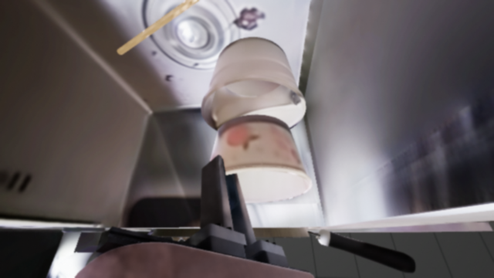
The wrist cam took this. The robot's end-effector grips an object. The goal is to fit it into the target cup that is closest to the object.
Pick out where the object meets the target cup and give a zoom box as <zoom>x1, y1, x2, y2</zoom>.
<zoom>150, 30, 340, 220</zoom>
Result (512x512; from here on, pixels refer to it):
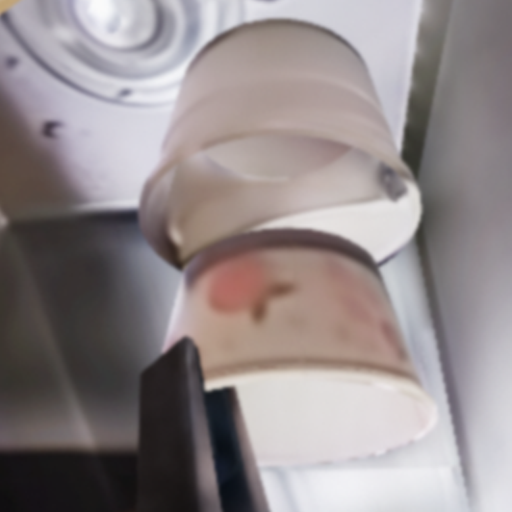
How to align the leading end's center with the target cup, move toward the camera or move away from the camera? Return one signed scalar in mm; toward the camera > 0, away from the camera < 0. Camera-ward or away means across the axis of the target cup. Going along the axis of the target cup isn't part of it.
7.9
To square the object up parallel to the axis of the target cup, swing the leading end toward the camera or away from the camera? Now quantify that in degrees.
4.7° toward
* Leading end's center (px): [280, 290]
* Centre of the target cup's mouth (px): [278, 230]
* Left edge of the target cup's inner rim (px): [148, 234]
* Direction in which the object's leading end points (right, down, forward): [-0.02, -0.85, 0.53]
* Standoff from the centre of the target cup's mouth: 27.8 mm
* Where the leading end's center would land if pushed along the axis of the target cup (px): [279, 239]
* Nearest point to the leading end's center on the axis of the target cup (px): [279, 282]
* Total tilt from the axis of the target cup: 4.9°
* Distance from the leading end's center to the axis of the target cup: 7.9 mm
